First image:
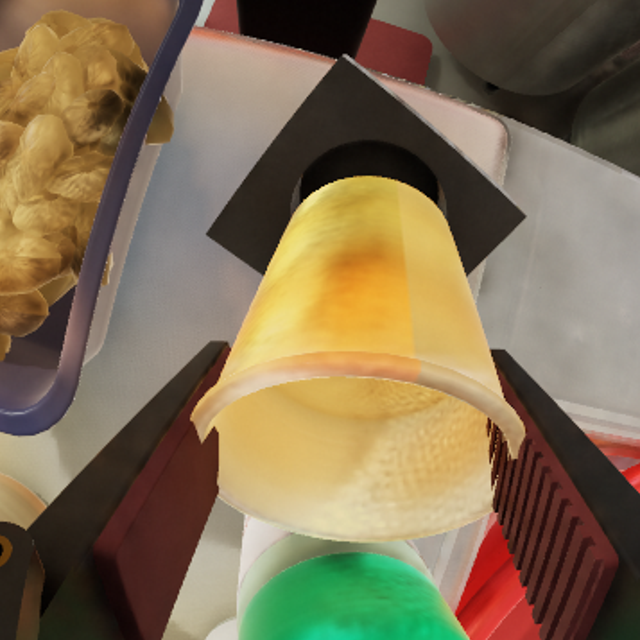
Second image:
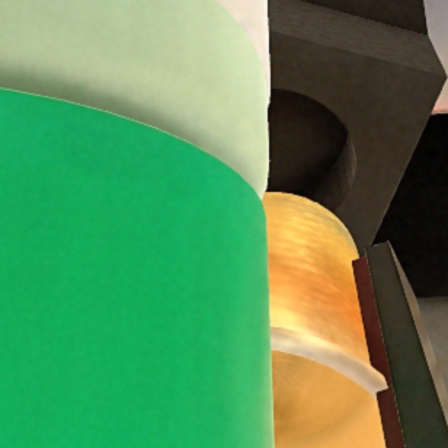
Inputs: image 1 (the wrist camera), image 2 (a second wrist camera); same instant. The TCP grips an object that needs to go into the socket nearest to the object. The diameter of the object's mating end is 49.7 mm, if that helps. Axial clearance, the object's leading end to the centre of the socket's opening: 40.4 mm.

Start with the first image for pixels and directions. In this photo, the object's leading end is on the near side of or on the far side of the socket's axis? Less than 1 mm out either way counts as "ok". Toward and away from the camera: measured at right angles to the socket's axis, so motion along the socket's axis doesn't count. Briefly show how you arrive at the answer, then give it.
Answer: The first image: leading end at [368, 247], socket at [368, 217]
The second image: leading end at [275, 265], socket at [268, 168]
Let g be the gap along the axis, d the offset away from the first image's camera, and s the offset to the right in the first image
s ≈ 0.3 mm
In the first image it looks 8.3 mm out along the axis: 0.33 g + 0.95 d = 8.3
In the second image it looks 26.5 mm out along the axis: 0.56 g - 0.75 d + 0.35 s = 26.5
Solving: g = 40.2 mm, d = -5.2 mm
Answer: near side
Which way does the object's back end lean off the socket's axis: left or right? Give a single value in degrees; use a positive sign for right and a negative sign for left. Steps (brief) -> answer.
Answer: Leading end at [368, 247]
50 mm back along its center line: [361, 388]
If it were straight, that would be at [366, 348]
The difference has a component of 4.2 px left
At about 5.09 px/mm, that's 4.2 / 5.09 = 0.8 mm
Its back end leans asin(0.8 / 50) = 1° that way, so its leading end points right
Answer: -1
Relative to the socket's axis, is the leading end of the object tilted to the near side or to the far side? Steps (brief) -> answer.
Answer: Leading end at [368, 247]
50 mm back along its center line: [361, 388]
If it were straight, that would be at [366, 348]
The difference has a component of 43.2 px to the far side
At about 4.1 px/mm, that's 43.2 / 4.1 = 10.5 mm
Its back end leans asin(10.5 / 50) = 12° that way, so its leading end points to the near side
Answer: near side
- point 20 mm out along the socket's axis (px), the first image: [367, 237]
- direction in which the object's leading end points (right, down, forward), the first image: [0.05, -0.67, 0.74]
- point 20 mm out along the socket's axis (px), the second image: [268, 206]
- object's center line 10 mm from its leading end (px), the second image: [272, 285]
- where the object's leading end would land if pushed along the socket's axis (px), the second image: [274, 180]
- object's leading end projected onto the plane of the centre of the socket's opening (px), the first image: [369, 203]
